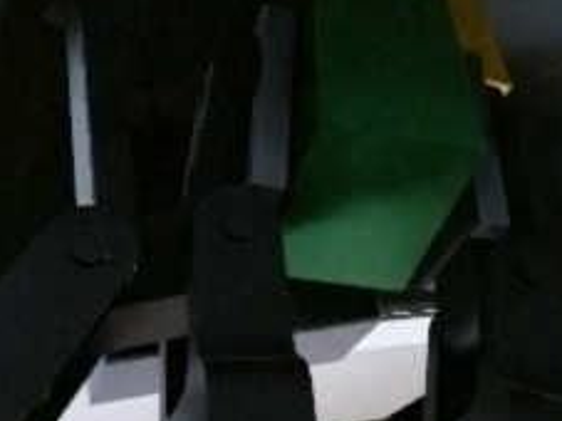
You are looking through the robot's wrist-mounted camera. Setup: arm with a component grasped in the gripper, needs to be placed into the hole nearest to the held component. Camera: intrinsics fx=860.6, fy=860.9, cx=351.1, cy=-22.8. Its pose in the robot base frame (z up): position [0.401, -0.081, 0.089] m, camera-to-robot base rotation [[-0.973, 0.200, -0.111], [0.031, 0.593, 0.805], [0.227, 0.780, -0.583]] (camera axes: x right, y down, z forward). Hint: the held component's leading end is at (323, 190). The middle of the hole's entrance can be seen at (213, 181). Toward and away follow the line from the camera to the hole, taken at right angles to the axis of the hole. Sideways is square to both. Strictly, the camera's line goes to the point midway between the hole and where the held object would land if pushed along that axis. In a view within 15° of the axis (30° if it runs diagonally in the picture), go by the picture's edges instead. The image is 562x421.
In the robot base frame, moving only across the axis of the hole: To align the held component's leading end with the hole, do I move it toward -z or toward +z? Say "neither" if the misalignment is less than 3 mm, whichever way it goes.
-z
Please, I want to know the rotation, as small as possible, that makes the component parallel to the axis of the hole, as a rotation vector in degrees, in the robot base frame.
[-11, 4, 3]
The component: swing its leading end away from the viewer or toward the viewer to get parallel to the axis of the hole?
away
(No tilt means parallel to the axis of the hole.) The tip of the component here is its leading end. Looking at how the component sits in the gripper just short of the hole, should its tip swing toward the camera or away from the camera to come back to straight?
Its tip should swing 11° away from the camera.
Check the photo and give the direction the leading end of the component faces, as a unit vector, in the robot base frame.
[0.40, 0.89, 0.20]
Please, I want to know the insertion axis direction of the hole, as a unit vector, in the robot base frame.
[0.36, 0.93, 0.00]
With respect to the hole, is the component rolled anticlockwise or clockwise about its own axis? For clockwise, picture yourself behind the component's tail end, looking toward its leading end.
clockwise
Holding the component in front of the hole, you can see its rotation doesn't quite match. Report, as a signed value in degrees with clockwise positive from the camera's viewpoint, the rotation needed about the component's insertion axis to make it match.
-14 degrees
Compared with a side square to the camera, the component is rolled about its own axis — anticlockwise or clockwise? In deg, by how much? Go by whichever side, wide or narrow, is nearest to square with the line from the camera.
anticlockwise, 23°
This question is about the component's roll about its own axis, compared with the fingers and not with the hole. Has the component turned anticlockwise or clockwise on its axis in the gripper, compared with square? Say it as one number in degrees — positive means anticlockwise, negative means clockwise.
+1
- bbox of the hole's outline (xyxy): [125, 85, 307, 301]
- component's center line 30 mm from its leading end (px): (378, 76)
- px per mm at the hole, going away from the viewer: 4.9
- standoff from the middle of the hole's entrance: 8.1 mm
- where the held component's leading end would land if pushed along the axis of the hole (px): (311, 209)
